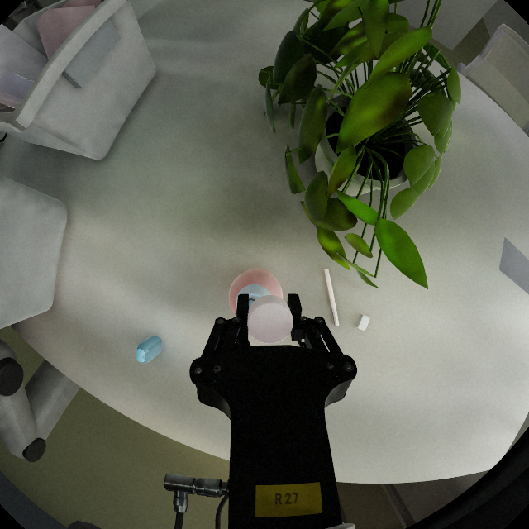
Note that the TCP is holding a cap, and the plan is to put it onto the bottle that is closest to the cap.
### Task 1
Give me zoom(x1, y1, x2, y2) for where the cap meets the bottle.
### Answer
zoom(200, 260, 330, 390)
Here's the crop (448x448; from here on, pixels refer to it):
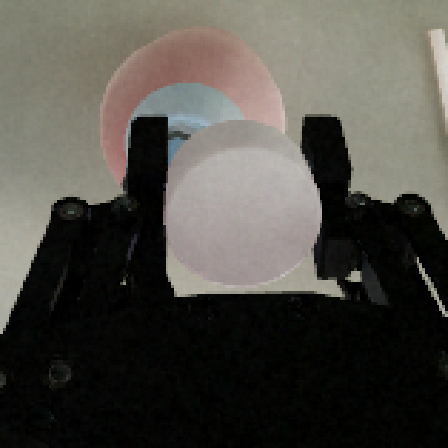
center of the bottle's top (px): (177, 186)
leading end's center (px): (238, 188)
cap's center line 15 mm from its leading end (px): (243, 218)
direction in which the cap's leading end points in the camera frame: [-0.04, -0.18, 0.98]
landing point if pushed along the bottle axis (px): (237, 177)
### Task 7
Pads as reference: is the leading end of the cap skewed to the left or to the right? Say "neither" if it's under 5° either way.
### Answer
neither
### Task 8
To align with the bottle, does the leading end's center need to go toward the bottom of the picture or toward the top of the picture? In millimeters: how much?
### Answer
down, 2.0 mm
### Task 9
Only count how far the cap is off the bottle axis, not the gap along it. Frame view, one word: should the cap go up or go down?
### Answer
down
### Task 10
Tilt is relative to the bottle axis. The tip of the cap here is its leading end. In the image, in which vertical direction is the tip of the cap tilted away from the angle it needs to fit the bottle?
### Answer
Up
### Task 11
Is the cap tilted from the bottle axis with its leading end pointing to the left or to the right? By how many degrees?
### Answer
left, 2°
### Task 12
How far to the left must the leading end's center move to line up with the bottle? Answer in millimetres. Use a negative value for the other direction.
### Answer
13.2
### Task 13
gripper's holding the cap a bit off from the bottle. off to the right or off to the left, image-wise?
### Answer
to the right
